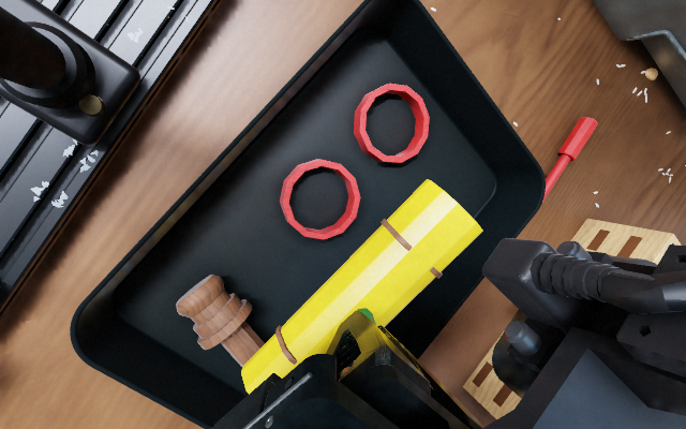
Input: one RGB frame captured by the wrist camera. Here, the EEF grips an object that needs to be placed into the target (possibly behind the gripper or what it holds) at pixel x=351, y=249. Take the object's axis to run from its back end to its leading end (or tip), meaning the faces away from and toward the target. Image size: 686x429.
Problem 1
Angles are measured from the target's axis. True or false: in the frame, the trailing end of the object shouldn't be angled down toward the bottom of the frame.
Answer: True

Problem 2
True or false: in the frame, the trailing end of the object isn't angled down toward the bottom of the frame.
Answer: False

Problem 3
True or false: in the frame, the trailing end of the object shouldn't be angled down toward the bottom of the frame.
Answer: True

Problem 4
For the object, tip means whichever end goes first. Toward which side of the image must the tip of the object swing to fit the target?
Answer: Left

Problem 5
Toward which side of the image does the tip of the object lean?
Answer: Right

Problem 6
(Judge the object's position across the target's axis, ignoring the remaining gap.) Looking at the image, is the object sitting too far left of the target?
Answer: Yes

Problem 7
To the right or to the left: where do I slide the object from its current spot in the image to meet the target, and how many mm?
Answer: To the right, 3 mm

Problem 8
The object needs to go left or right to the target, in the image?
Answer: Right

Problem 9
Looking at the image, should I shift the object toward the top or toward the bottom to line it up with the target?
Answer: Shift it toward the top of the image.
